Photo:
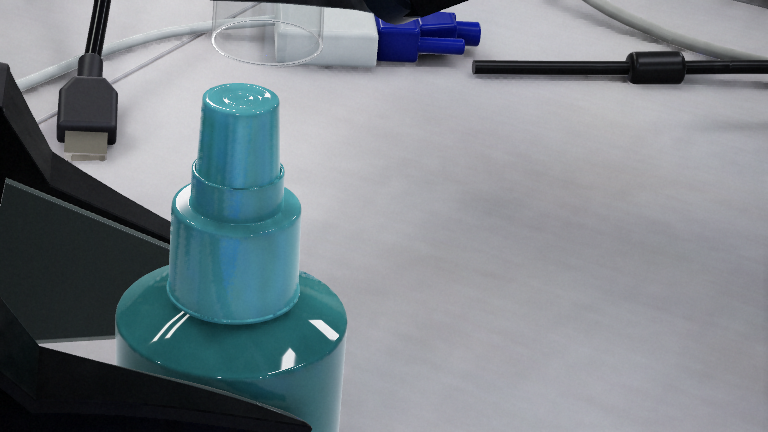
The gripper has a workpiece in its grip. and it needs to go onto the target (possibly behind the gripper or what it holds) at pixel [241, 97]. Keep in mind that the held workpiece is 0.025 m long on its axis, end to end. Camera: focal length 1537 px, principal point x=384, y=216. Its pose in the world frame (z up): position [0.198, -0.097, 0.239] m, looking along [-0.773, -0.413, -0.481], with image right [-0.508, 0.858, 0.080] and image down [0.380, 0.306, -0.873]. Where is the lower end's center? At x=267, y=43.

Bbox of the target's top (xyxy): [202, 81, 279, 113]
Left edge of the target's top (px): x=201, y=95
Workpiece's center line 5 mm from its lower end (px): x=268, y=18
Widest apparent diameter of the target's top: 78 px
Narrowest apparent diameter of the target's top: 33 px
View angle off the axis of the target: 65°
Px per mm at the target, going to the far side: 2.2
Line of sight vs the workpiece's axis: 66°
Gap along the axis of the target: 11.0 mm
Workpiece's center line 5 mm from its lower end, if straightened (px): x=268, y=17
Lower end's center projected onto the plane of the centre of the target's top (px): x=264, y=97
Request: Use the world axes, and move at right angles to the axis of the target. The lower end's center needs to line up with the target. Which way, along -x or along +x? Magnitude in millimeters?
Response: +x, 2.6 mm
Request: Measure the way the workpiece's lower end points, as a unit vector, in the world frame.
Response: [-0.02, -0.02, -1.00]
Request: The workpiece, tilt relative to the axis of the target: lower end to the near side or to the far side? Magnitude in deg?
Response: Far side, 1°
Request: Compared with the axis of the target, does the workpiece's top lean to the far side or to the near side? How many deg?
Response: Near side, 1°
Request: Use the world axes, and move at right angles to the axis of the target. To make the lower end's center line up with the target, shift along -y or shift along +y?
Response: -y
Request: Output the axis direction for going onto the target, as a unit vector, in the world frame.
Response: [0.00, 0.00, -1.00]
